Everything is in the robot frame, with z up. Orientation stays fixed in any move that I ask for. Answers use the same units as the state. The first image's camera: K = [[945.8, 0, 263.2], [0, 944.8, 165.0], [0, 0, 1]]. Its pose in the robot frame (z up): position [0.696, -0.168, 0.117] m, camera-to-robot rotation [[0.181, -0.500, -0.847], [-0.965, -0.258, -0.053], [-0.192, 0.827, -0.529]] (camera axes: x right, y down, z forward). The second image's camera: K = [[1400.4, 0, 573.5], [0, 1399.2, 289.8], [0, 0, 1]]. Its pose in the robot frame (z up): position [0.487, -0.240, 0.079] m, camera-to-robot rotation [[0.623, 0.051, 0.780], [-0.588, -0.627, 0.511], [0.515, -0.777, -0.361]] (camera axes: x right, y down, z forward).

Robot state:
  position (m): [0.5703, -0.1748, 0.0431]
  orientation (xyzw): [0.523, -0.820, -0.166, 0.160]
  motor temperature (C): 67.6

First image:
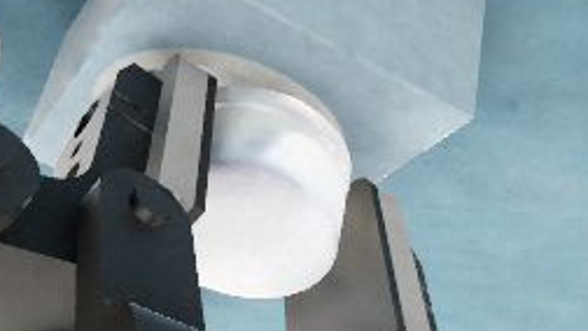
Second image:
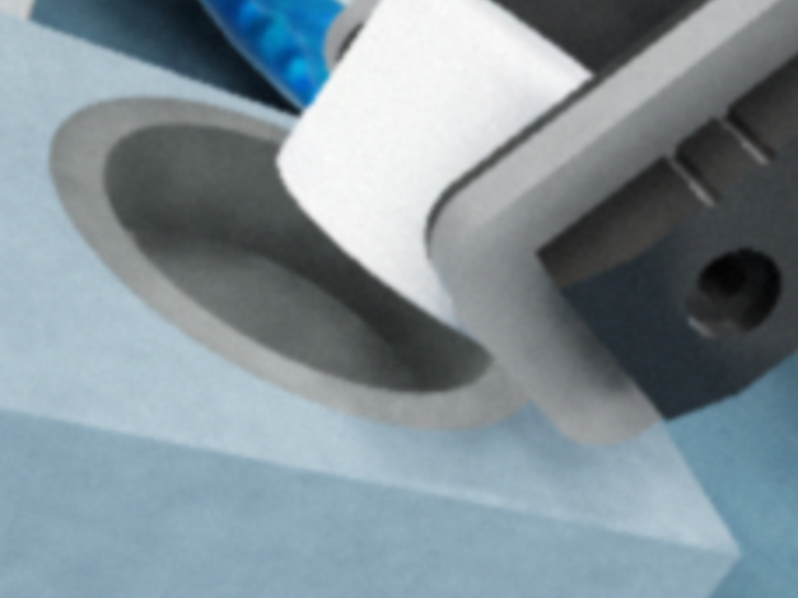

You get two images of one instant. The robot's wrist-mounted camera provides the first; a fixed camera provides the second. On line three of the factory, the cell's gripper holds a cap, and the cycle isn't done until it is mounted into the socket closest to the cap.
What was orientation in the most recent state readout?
[0.523, -0.820, -0.166, 0.160]
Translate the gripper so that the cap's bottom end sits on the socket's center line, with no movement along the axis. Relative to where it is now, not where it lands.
[-0.0049, 0.0072, 0.0000]
